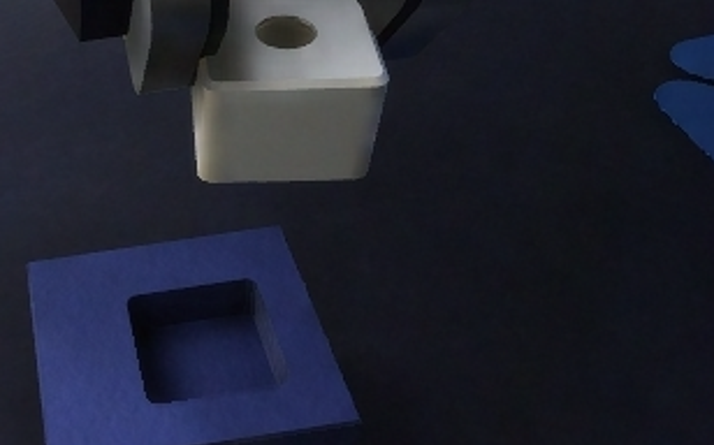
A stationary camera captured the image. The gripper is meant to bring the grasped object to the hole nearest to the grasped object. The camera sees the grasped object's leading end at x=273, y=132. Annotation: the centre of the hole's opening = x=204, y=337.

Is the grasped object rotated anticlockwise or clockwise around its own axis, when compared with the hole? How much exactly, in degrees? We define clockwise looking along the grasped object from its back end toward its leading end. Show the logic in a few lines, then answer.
Across its leading end, its midline runs from x=194, y=134 to x=353, y=129
Matched to the hole, that would run from x=195, y=142 to x=350, y=121
So it's rolled about 9° clockwise
Final answer: 9 degrees clockwise
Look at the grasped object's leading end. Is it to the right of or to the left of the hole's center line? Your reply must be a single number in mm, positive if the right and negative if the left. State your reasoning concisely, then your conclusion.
Leading end at x=273, y=132, hole at x=204, y=337
Gap along the axis ≈ 27.4 mm
Pushed straight in, it lands at x=257, y=303
Its miss has a component of 50.6 px to the right
Scale that way ≈ 8.02 px/mm
Offset = 50.6 / 8.02 = 6.3 mm
Final answer: 6.3
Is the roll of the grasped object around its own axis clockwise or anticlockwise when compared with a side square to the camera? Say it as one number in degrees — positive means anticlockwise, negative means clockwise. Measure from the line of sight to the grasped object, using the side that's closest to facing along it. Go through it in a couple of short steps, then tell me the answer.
Across its leading end, its midline runs from x=194, y=134 to x=353, y=129
Square to the camera, that would run from x=194, y=125 to x=355, y=139
So it's rolled about 11° anticlockwise
Final answer: 11
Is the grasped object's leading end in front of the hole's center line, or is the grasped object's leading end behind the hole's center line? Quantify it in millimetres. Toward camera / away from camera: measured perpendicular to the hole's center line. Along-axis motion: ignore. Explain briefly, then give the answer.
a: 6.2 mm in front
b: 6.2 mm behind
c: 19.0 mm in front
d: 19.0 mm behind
Leading end at x=273, y=132, hole at x=204, y=337
Gap along the axis ≈ 27.4 mm
Pushed straight in, it lands at x=257, y=303
Its miss has a component of 37.7 px away from the viewer
Scale that way ≈ 6.06 px/mm
Offset = 37.7 / 6.06 = 6.2 mm
Final answer: b
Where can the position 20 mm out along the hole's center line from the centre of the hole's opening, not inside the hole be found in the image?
x=207, y=220
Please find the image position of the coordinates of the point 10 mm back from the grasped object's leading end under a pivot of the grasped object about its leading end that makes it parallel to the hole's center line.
x=281, y=48
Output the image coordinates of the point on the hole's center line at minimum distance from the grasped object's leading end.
x=209, y=167
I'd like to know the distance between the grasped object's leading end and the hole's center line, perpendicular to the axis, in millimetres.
8.9
